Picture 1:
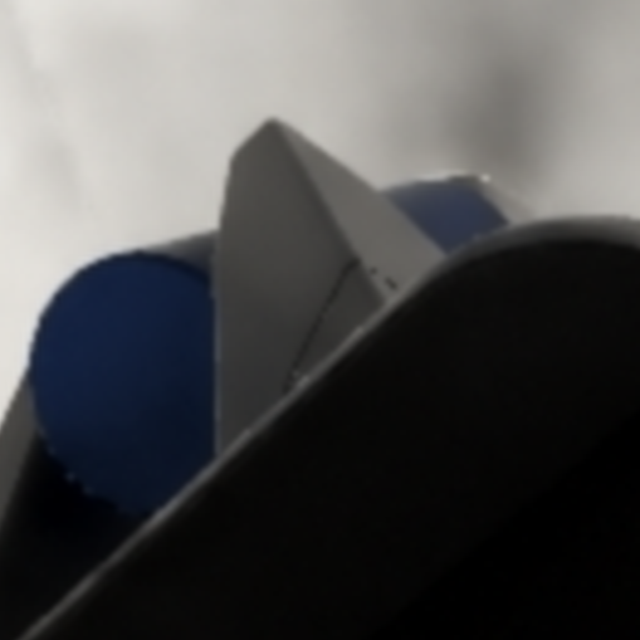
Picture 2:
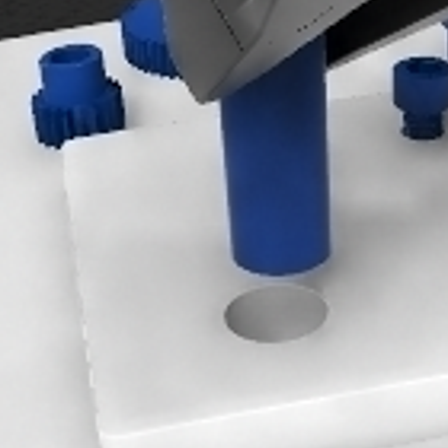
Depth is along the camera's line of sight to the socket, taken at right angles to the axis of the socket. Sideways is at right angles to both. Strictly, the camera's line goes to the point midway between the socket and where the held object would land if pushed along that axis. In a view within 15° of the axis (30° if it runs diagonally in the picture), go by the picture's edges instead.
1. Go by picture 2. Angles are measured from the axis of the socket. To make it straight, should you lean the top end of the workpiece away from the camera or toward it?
toward
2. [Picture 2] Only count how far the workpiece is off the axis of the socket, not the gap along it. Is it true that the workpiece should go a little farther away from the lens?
No
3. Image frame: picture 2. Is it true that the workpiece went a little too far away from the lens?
Yes
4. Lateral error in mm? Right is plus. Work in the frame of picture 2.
2 mm
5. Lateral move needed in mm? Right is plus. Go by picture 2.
-2 mm
